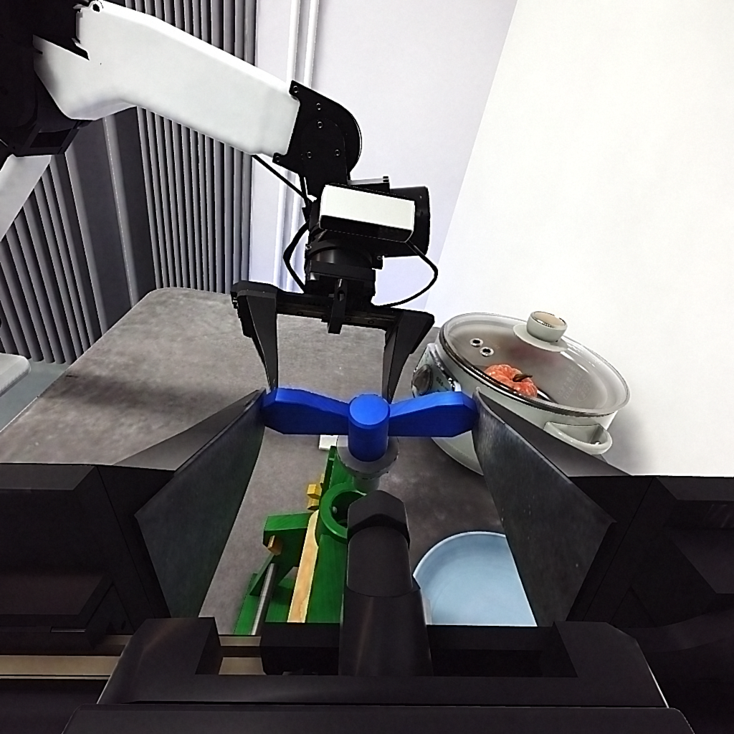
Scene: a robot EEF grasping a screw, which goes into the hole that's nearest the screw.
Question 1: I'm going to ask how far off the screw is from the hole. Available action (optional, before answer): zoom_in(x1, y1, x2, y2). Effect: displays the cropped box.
zoom_in(290, 400, 460, 570)
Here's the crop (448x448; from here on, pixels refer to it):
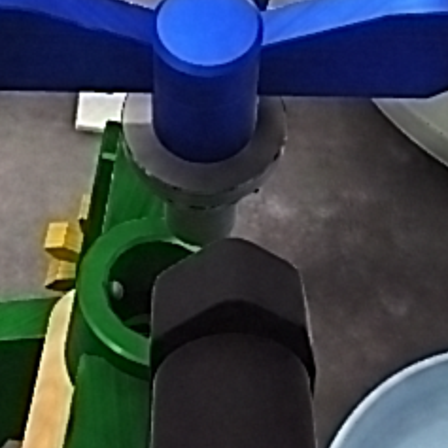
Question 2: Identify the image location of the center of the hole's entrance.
[164, 285]
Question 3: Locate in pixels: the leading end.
[200, 216]
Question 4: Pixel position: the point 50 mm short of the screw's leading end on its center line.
[207, 34]
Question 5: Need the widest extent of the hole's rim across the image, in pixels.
117 px
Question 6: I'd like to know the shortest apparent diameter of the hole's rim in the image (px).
98 px
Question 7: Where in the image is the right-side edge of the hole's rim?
[221, 303]
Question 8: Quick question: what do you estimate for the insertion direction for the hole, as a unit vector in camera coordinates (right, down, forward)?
[-0.19, 0.83, 0.53]
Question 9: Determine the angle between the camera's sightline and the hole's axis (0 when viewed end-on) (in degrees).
38°
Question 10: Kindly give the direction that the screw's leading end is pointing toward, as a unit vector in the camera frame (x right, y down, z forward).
[-0.02, 0.69, 0.72]
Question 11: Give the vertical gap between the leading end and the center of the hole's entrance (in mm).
15 mm
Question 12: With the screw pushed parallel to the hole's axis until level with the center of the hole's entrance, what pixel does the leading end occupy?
[183, 274]
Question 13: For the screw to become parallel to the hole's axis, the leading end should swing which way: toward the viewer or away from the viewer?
Toward
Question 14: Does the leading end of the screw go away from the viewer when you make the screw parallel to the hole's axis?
No
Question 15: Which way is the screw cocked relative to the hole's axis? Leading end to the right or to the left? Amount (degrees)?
Right, 7°
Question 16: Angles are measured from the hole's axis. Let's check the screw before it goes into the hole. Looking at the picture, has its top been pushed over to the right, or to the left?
Left
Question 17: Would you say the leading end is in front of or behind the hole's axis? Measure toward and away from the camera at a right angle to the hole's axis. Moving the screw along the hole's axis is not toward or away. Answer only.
Behind
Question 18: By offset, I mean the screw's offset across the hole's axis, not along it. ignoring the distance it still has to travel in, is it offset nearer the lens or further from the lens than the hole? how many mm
further from the lens, 3 mm
